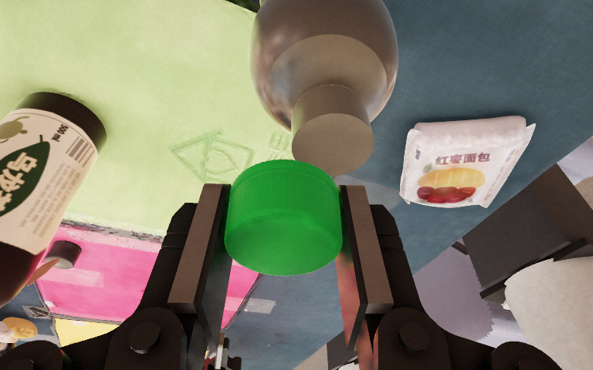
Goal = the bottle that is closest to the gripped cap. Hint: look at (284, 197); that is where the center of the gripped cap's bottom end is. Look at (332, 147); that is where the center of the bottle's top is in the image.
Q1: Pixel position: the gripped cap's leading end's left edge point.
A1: (231, 199)

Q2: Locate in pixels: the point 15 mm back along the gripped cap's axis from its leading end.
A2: (283, 241)

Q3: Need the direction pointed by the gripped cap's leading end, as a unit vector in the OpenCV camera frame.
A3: [0.00, -0.73, 0.68]

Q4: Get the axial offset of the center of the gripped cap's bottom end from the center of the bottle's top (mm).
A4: 16.9 mm

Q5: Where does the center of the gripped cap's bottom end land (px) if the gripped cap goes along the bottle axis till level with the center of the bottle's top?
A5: (285, 156)

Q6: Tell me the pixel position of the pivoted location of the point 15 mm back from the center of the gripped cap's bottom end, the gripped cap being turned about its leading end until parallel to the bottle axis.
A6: (283, 241)

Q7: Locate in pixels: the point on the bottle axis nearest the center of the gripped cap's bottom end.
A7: (337, 187)

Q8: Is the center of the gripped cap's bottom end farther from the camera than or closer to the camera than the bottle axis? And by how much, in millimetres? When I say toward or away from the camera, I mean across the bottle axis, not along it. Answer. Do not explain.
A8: Farther, 2.8 mm

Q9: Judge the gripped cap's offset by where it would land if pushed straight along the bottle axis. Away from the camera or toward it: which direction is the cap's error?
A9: Away from the camera.

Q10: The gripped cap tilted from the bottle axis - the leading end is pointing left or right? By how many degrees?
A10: 0 degrees

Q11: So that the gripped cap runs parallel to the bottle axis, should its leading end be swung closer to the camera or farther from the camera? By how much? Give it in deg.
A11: 0 degrees

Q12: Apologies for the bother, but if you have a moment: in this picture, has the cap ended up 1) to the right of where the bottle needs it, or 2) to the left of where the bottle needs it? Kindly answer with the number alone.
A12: 2

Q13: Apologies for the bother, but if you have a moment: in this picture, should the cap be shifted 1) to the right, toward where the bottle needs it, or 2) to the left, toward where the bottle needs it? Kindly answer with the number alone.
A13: 1
